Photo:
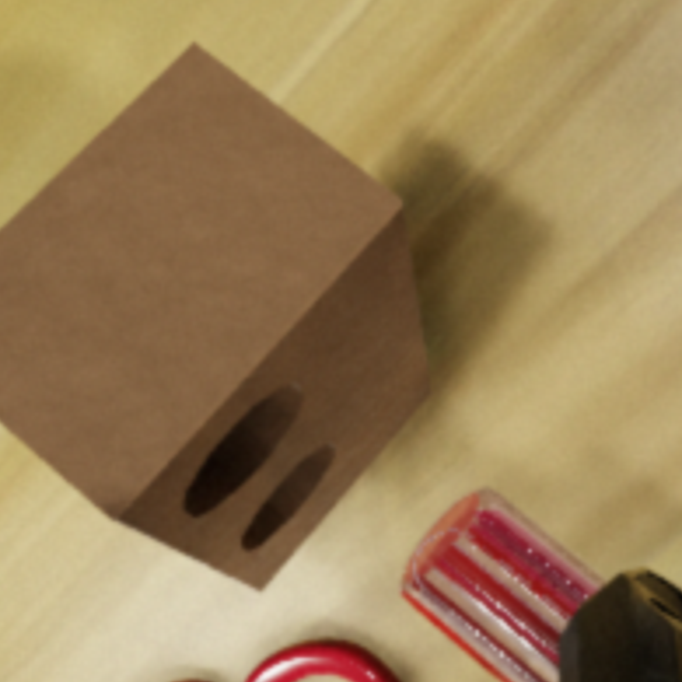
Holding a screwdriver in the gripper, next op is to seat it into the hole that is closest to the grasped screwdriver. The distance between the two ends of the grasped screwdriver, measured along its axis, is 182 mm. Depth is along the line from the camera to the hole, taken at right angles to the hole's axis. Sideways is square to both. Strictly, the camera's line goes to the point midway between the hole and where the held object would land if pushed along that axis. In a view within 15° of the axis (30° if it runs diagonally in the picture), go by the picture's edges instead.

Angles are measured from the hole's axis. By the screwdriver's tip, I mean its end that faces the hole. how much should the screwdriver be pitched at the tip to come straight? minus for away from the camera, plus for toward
+7°

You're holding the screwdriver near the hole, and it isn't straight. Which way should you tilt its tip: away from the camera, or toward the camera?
toward

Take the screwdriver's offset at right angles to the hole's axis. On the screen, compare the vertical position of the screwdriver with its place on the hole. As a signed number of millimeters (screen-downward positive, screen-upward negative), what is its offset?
-8.8 mm

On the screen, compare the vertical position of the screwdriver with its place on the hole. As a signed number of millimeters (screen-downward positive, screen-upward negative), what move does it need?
+8.8 mm

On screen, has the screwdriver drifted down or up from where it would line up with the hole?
Up
